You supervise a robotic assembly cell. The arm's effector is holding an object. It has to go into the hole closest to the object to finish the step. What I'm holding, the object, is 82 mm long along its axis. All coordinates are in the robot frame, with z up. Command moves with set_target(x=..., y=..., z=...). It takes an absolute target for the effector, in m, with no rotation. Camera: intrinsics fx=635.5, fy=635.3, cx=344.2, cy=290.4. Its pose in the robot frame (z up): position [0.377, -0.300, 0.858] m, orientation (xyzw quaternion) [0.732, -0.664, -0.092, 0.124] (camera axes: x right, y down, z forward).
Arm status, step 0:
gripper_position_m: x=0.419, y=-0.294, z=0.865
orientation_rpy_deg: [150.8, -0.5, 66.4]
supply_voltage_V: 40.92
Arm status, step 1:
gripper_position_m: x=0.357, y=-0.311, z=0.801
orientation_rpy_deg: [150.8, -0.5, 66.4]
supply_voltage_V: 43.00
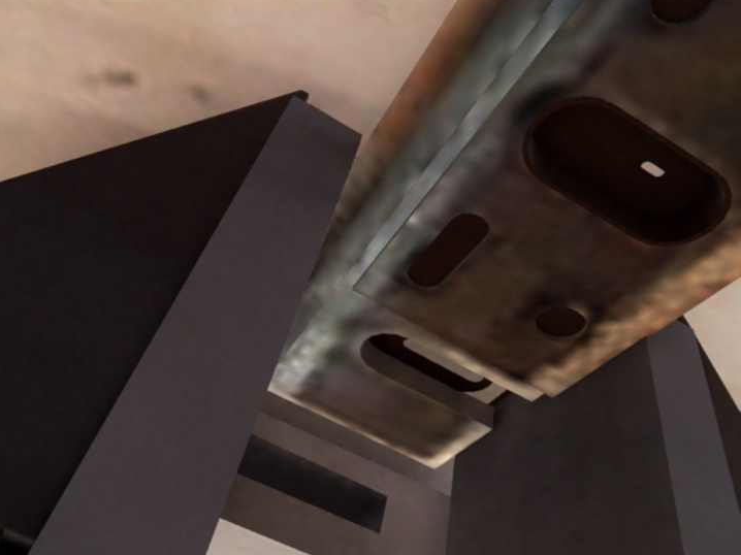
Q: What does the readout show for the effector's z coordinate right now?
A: 0.801 m

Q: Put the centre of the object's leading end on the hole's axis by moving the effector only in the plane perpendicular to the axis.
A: set_target(x=0.356, y=-0.310, z=0.803)

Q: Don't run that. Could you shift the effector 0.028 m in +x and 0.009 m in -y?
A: set_target(x=0.385, y=-0.320, z=0.801)
